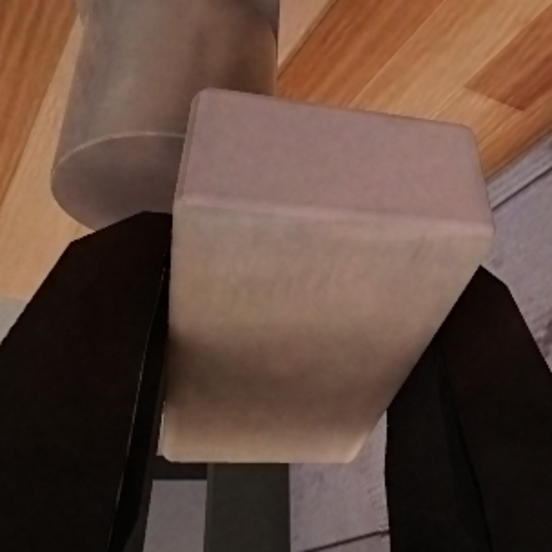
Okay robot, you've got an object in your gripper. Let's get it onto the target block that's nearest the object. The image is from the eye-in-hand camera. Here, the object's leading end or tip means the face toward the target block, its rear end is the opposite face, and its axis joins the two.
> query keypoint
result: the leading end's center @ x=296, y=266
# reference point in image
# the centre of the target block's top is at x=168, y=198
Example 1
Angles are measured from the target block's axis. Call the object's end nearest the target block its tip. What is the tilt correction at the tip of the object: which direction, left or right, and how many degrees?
Left, 3°
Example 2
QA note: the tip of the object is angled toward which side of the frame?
Right
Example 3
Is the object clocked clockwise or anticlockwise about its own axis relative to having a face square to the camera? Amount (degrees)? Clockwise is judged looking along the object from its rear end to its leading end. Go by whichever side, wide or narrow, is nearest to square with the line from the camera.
Clockwise, 8°
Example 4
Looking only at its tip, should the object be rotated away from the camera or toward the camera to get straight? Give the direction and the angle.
Toward the camera, 7°
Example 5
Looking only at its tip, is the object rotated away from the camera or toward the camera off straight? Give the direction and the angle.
Away from the camera, 7°
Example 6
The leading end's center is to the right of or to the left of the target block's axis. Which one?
Right
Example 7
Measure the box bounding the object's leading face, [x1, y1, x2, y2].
[175, 77, 478, 370]
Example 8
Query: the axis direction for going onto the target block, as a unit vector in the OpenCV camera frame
[-0.11, -0.82, 0.56]
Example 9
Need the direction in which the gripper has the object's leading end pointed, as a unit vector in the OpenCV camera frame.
[-0.08, -0.75, 0.66]
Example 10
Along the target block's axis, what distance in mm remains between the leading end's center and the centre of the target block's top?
10.7 mm
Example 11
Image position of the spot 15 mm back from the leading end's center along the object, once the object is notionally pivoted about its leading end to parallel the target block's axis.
x=298, y=378
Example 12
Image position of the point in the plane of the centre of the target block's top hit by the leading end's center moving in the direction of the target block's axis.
x=294, y=197
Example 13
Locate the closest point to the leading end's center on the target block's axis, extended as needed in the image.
x=160, y=269
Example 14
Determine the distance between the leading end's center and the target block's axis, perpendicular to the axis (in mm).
17.2 mm
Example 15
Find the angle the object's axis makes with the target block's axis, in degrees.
7°
